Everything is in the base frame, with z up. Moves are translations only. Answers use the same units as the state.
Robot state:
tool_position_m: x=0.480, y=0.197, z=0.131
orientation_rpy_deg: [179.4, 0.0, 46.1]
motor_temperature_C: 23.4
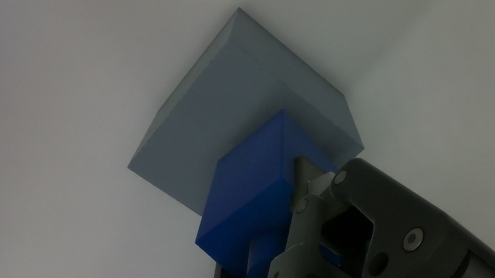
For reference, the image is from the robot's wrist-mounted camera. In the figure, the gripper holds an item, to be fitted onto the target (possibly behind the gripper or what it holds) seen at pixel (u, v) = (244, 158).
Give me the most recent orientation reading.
[179.4, 0.0, 46.1]
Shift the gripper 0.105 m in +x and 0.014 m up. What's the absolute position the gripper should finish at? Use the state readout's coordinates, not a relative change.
x=0.585, y=0.197, z=0.145
